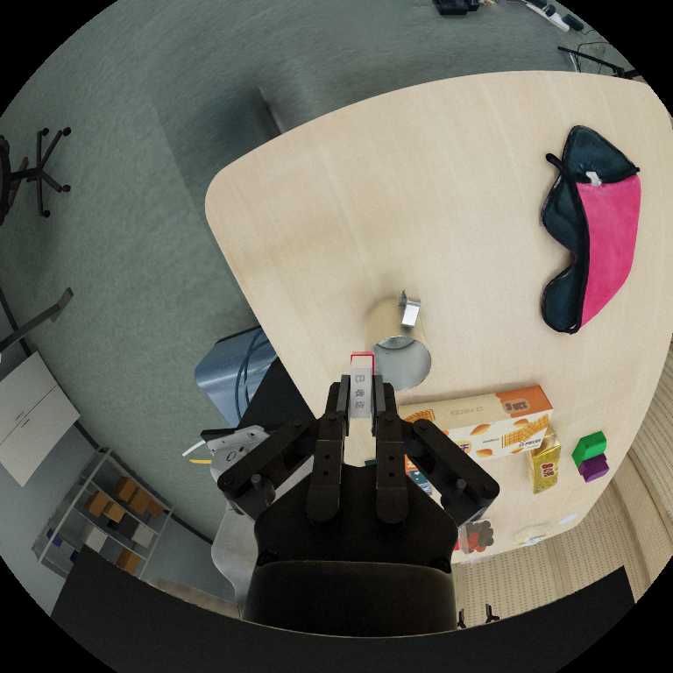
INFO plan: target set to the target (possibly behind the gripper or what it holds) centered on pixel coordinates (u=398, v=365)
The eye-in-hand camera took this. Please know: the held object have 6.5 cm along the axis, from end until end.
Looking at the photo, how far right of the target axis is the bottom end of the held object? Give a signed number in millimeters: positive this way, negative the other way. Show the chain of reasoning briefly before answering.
Leading end at [363, 373], target at [398, 365]
Gap along the axis ≈ 21.2 mm
Pushed straight in, it lands at [364, 359]
Its miss has a component of 33.8 px left
Scale that way ≈ 1.1 px/mm
Offset = 33.8 / 1.1 = 30.7 mm
So: -30.7
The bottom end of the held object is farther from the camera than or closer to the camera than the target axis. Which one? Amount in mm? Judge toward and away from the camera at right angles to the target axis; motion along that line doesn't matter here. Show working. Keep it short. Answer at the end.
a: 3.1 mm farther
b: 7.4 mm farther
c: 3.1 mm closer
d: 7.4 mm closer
Leading end at [363, 373], target at [398, 365]
Gap along the axis ≈ 21.2 mm
Pushed straight in, it lands at [364, 359]
Its miss has a component of 6.7 px closer to the camera
Scale that way ≈ 0.9 px/mm
Offset = 6.7 / 0.9 = 7.4 mm
So: d
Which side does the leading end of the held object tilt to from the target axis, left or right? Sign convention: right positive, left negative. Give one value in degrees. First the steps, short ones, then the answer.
Leading end at [363, 373]
50 mm back along its center line: [361, 388]
If it were straight, that would be at [359, 416]
The difference has a component of 3.3 px right
At about 1.47 px/mm, that's 3.3 / 1.47 = 2.2 mm
Its rear end leans asin(2.2 / 50) = 3° that way, so its leading end points left
So: -3
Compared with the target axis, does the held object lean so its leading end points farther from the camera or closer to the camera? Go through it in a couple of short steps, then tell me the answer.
Leading end at [363, 373]
50 mm back along its center line: [361, 388]
If it were straight, that would be at [359, 416]
The difference has a component of 23.6 px closer to the camera
At about 1.07 px/mm, that's 23.6 / 1.07 = 22.1 mm
Its rear end leans asin(22.1 / 50) = 26° that way, so its leading end points farther from the camera
So: Farther
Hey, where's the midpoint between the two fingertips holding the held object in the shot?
[361, 392]
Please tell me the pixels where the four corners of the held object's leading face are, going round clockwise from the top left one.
[352, 351], [373, 351], [373, 395], [352, 395]
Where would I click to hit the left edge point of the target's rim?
[364, 366]
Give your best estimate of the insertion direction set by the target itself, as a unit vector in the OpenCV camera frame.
[0.13, -0.49, 0.86]
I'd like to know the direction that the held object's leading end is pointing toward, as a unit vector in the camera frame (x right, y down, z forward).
[0.12, -0.06, 0.99]
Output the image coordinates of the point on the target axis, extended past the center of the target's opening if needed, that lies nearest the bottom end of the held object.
[399, 380]
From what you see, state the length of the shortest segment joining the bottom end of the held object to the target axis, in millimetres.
31.6
